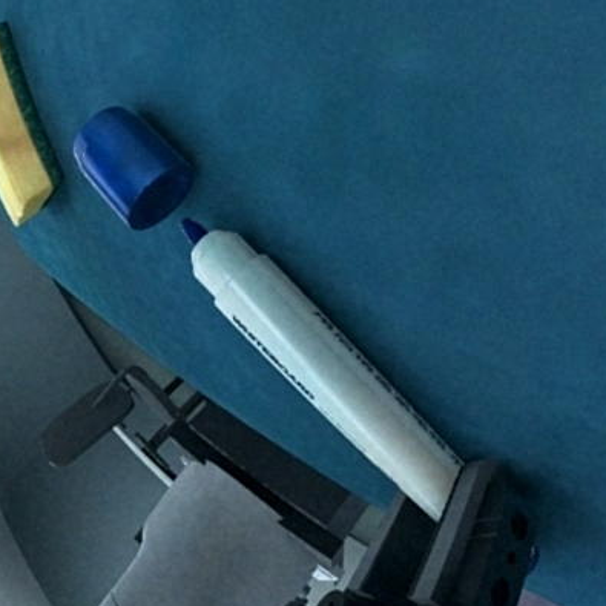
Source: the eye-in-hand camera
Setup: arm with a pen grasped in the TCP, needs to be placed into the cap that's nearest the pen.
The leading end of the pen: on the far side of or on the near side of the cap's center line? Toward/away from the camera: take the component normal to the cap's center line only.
far side
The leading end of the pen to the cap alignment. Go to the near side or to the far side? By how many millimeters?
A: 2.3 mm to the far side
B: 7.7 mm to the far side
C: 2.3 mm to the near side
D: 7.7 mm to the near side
C
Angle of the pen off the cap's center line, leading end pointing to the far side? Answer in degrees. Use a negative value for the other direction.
1
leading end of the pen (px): (183, 220)
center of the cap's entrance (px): (162, 199)
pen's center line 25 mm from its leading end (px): (254, 294)
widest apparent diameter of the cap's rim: 61 px
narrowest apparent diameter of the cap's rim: 26 px
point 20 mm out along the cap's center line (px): (216, 256)
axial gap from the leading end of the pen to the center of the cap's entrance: 7.1 mm
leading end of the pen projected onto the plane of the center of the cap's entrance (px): (166, 202)
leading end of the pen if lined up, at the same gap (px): (180, 218)
